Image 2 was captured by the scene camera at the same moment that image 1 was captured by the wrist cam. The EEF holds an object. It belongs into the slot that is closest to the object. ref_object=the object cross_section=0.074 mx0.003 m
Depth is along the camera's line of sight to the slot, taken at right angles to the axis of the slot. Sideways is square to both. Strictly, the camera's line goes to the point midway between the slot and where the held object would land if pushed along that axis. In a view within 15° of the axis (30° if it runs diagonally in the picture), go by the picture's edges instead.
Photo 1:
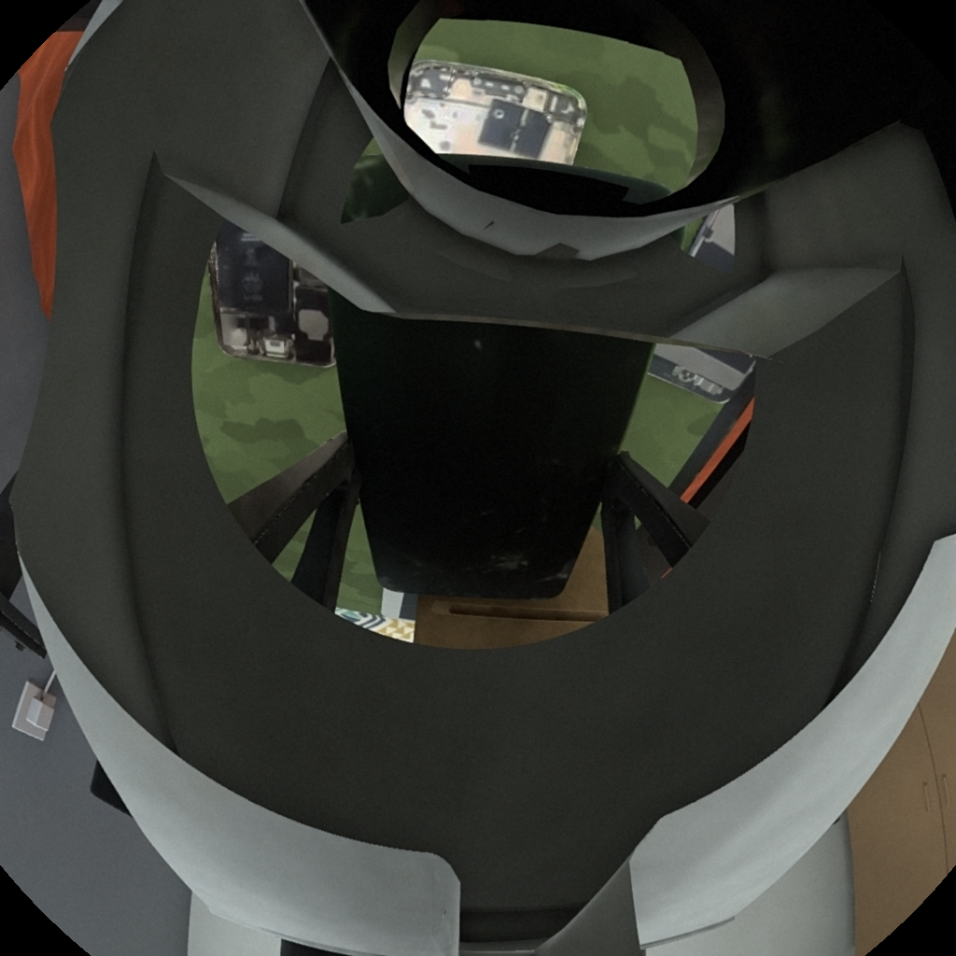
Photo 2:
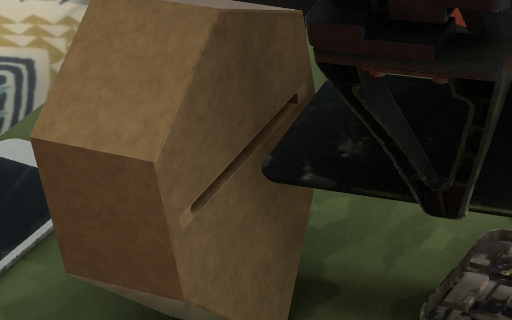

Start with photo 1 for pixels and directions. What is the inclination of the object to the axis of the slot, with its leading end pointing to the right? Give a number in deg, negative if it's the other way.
4.6

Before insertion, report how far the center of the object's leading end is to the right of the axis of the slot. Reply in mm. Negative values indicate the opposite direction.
-29.8

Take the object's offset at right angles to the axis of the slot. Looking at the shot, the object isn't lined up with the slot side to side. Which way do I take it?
Right
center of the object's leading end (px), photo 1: (469, 595)
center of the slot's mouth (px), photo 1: (540, 614)
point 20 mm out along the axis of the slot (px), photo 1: (554, 591)
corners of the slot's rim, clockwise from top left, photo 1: (449, 602), (621, 612), (623, 622), (449, 613)
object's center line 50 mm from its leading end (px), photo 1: (477, 516)
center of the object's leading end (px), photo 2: (296, 121)
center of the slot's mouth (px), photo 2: (246, 152)
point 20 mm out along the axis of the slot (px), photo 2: (295, 161)
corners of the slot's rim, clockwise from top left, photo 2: (296, 91), (298, 103), (192, 218), (189, 206)
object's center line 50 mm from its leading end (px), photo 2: (422, 138)
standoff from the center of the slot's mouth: 2.8 mm
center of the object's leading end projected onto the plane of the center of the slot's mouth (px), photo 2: (289, 120)
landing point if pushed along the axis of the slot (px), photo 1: (469, 598)
